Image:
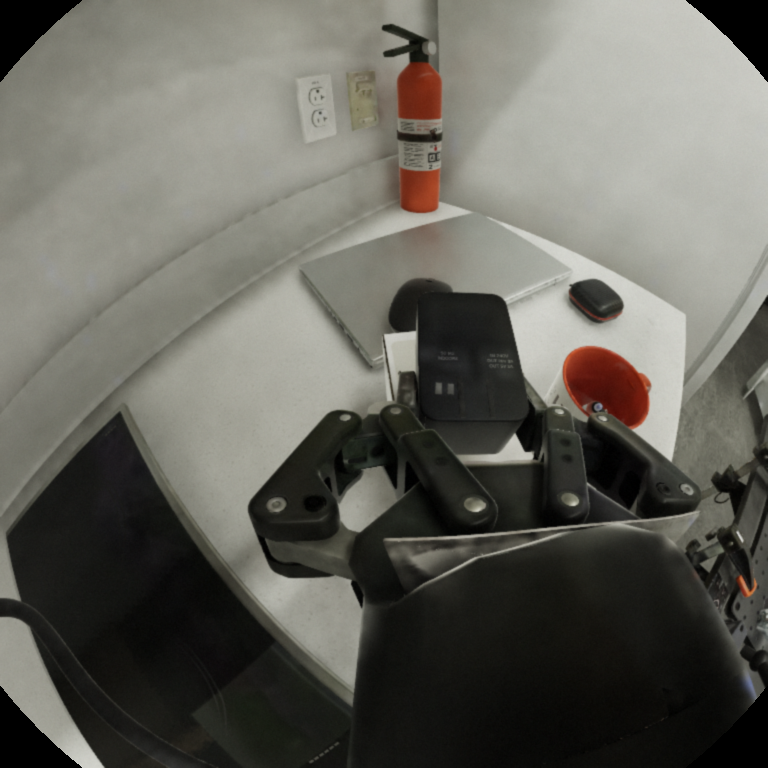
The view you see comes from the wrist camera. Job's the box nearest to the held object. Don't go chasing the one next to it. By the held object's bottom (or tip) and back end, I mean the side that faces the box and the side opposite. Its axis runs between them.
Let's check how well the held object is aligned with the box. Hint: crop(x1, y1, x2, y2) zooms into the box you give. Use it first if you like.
crop(260, 220, 670, 630)
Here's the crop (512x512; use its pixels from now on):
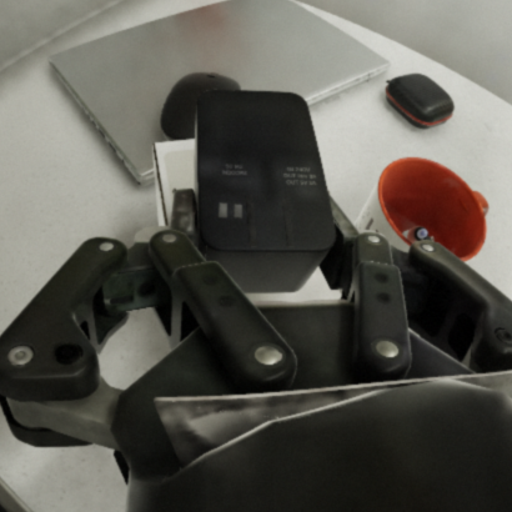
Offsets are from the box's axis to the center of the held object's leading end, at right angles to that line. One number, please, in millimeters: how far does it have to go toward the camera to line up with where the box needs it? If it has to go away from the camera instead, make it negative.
-27.4 mm
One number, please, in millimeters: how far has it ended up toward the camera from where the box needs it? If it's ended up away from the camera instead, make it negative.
+27.4 mm
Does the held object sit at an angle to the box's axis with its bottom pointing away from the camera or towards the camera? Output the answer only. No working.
Away
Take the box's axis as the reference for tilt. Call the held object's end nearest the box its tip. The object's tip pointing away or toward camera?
away
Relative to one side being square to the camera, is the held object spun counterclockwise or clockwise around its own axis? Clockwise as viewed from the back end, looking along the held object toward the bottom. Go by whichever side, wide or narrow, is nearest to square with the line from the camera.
Counterclockwise
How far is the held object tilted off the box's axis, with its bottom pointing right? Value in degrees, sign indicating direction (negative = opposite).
-1
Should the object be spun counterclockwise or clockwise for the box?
Counterclockwise
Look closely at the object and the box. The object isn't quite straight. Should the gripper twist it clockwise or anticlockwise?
anticlockwise
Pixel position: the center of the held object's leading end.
[247, 214]
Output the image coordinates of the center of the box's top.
[239, 216]
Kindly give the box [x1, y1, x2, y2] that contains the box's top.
[151, 130, 346, 338]
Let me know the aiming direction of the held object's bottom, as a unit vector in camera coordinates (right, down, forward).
[0.05, 0.53, 0.85]
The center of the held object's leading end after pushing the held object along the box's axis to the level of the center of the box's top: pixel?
[236, 258]
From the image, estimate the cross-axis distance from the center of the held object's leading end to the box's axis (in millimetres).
27.6
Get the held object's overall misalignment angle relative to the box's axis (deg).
5
